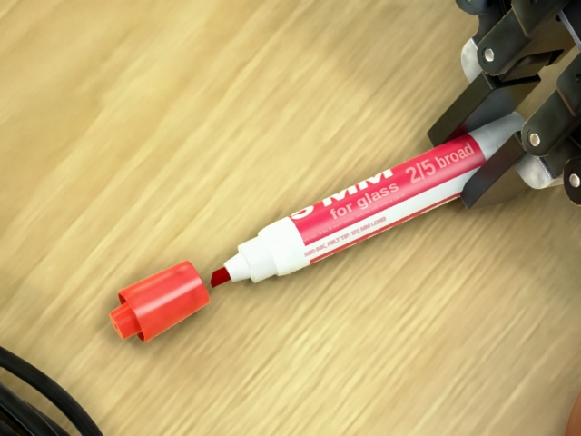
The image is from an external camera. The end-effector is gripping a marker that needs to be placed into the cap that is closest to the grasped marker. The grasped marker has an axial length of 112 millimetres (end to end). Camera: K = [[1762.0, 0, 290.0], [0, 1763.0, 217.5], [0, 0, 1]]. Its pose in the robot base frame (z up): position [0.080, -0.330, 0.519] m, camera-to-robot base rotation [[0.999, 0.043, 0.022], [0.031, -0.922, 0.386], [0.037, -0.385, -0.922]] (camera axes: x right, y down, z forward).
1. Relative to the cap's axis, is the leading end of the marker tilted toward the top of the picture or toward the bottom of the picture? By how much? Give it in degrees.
4° up
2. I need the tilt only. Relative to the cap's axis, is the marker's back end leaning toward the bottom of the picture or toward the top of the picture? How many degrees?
4° down
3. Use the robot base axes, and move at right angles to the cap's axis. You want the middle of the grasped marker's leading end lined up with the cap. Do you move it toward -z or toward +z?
+z
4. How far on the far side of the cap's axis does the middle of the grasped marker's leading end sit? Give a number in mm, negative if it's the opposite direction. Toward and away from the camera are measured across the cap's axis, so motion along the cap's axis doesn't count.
+1.8
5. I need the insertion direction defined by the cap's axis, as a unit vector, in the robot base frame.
[-0.84, -0.54, 0.00]
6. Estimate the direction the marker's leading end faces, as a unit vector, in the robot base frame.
[-0.88, -0.47, -0.03]
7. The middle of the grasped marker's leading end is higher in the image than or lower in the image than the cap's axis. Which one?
lower
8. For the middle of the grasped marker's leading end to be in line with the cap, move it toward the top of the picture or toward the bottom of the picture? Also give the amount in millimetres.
2.3 mm up
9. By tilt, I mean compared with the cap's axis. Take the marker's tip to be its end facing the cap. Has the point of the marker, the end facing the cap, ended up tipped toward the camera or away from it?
Away from it
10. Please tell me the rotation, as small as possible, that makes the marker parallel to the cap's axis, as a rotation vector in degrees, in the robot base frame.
[-1, 1, 5]
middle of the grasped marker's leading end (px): (209, 283)
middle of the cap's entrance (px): (197, 281)
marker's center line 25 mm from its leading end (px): (282, 249)
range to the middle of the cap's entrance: 54.5 cm
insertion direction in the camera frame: [-0.86, 0.47, -0.23]
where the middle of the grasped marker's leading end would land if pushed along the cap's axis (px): (200, 288)
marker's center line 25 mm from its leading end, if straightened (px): (278, 245)
